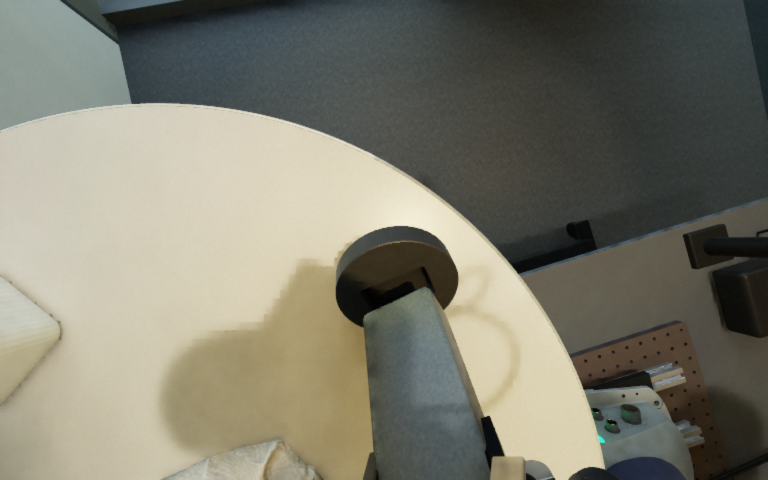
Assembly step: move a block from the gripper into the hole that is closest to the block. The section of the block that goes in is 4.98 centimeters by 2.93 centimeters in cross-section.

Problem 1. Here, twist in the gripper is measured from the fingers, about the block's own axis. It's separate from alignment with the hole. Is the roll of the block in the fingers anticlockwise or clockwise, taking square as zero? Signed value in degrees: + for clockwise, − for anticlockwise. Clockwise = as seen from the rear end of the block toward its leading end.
-6

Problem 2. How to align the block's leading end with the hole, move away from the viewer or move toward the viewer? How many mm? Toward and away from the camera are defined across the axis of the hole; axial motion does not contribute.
3.7 mm away

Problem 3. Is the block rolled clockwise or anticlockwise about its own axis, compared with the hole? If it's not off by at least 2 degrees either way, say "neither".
anticlockwise

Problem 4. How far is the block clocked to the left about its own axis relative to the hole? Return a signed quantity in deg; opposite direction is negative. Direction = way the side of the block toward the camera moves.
5

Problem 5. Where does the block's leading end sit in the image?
(403, 311)

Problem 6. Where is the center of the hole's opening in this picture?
(398, 292)

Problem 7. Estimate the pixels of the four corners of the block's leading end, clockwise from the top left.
(364, 313), (425, 284), (441, 309), (384, 335)

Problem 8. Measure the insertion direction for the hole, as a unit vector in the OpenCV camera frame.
[-0.13, -0.57, 0.81]

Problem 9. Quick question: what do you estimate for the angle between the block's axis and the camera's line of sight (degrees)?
49

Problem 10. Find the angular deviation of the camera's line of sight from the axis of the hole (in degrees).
46

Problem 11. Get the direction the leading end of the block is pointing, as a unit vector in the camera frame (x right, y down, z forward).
[-0.12, -0.56, 0.82]

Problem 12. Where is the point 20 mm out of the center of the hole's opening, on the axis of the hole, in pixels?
(403, 312)

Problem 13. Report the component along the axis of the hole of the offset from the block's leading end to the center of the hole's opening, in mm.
22.5

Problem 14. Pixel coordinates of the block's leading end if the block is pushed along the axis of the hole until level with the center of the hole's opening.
(398, 288)
